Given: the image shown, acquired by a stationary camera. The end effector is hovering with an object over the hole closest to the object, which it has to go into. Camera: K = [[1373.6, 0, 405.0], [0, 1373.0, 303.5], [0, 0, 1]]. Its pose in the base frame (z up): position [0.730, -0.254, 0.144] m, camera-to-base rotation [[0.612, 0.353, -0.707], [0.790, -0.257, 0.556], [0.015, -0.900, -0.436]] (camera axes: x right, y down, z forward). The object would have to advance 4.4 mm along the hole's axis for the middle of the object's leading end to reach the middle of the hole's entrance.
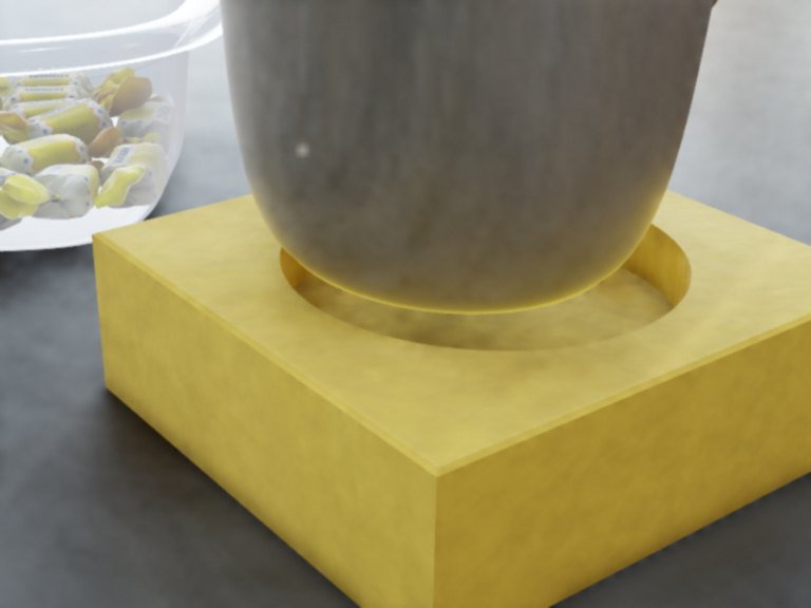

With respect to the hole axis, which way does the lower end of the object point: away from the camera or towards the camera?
Away
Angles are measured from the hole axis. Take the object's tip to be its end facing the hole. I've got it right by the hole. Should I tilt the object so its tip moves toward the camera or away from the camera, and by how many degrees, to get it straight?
Tip toward the camera, 3°
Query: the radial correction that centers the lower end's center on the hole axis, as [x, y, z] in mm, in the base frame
[3.3, 6.2, 0.0]
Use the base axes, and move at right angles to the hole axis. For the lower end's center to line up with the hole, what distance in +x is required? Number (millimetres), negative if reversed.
3.3
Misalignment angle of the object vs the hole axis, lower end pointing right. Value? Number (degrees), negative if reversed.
-2
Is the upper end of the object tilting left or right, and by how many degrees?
Right, 2 degrees
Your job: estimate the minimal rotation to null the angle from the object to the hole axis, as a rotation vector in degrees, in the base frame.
[0, -3, 0]
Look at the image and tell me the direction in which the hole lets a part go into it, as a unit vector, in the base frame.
[0.00, 0.00, -1.00]
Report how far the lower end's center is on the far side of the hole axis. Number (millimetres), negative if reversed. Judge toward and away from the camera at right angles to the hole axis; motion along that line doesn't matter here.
-1.5
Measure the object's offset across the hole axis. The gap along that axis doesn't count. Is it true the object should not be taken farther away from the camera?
No
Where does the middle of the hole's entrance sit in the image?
[483, 255]
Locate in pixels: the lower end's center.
[449, 236]
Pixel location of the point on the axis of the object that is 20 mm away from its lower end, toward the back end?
[455, 139]
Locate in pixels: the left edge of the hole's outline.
[279, 247]
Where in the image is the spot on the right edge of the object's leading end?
[620, 247]
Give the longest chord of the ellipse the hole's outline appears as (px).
412
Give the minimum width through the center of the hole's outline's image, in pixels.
167
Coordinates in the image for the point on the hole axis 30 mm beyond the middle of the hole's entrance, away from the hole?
[490, 107]
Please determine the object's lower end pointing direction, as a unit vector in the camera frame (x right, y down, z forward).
[-0.05, 0.88, 0.48]
